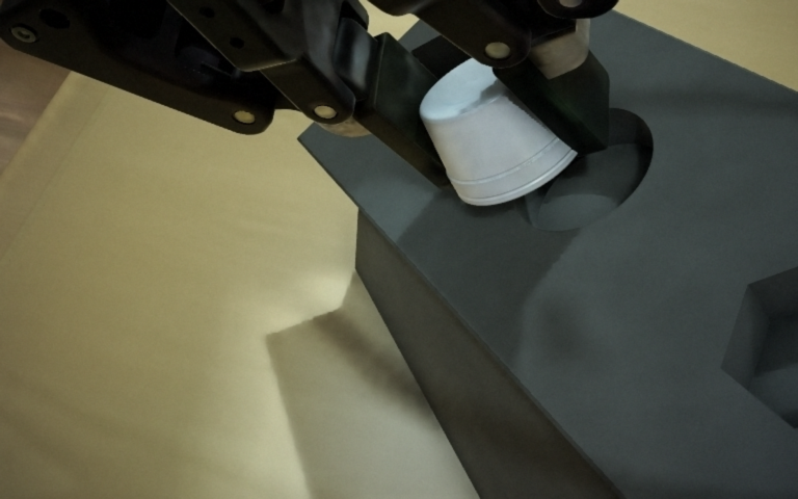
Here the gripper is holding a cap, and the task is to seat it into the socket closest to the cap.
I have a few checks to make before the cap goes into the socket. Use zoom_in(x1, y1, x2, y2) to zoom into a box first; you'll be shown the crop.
zoom_in(388, 0, 798, 410)
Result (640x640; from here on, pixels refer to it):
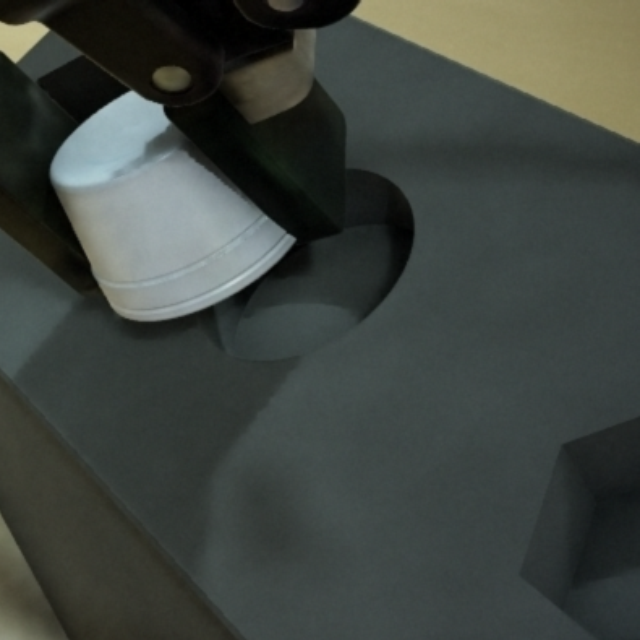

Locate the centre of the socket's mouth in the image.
(299, 261)

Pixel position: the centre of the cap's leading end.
(206, 252)

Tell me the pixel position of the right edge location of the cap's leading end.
(303, 196)

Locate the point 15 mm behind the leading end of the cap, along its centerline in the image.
(161, 171)

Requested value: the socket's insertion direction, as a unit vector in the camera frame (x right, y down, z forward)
[0.55, 0.55, 0.62]

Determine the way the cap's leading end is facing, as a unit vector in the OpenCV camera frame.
[0.49, 0.74, 0.45]

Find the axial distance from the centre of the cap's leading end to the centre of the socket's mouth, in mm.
9.9

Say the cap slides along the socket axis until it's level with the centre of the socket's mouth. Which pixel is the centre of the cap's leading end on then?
(237, 291)

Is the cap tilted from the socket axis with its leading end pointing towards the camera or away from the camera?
Towards

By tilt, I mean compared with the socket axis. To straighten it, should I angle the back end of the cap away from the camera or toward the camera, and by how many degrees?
Toward the camera, 14 degrees
